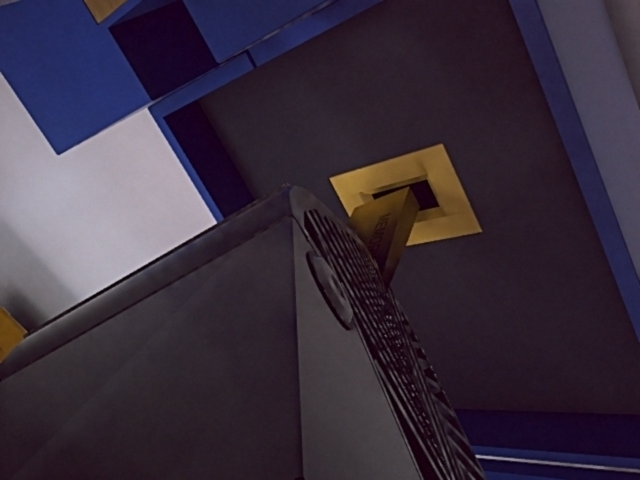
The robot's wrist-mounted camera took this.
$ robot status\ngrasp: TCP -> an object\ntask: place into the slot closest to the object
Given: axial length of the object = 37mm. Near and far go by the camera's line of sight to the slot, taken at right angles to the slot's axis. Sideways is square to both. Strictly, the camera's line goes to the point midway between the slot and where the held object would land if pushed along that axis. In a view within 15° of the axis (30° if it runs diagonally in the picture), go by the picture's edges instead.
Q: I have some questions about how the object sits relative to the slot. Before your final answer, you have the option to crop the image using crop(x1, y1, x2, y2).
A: crop(320, 90, 520, 290)
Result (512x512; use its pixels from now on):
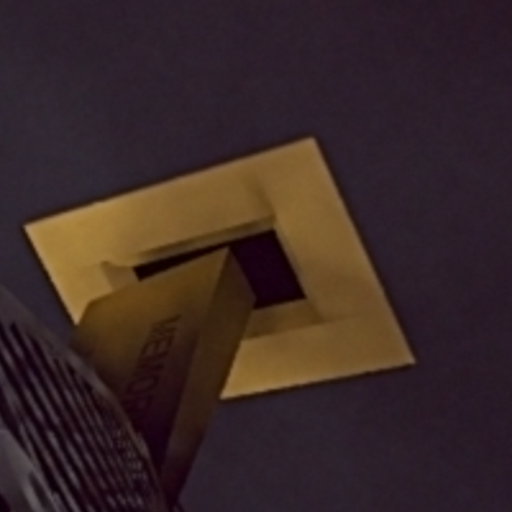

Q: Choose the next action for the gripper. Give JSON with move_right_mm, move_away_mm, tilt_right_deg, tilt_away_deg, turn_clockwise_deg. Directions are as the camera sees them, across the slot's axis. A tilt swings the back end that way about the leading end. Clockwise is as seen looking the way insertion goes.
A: {"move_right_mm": 1.7, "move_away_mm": 0.1, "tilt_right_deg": -9, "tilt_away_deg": 13, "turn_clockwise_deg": 1}

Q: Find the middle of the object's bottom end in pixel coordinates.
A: (170, 299)

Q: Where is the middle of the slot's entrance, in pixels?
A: (208, 292)

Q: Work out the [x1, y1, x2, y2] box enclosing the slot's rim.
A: [107, 223, 316, 353]

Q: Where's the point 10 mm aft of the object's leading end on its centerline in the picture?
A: (142, 367)

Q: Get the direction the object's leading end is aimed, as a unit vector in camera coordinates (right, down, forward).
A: [0.28, -0.49, 0.82]

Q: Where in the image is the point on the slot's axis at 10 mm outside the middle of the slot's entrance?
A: (148, 363)

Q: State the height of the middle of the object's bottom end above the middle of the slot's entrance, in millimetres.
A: 3 mm

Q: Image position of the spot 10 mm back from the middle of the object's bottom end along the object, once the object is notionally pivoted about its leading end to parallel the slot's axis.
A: (106, 373)

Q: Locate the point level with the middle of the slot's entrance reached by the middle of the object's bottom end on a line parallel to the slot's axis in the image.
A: (191, 276)
